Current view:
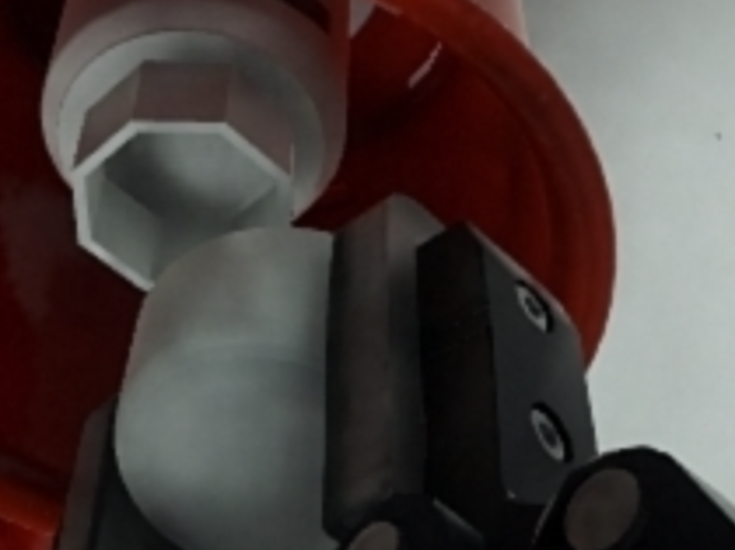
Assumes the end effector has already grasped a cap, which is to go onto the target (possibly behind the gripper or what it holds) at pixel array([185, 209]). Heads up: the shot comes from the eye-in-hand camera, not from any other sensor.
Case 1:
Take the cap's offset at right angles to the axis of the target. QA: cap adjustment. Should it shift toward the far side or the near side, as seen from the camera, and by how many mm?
Far side, 5.3 mm
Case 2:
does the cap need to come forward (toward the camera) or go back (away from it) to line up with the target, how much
back, 5.3 mm
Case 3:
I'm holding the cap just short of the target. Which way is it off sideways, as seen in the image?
Right.
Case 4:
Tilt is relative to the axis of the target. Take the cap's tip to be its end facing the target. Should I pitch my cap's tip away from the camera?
No.
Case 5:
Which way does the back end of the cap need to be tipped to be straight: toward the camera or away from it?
The back end needs to be tipped away from the camera.
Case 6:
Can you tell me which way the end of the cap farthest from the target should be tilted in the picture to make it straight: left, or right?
Right
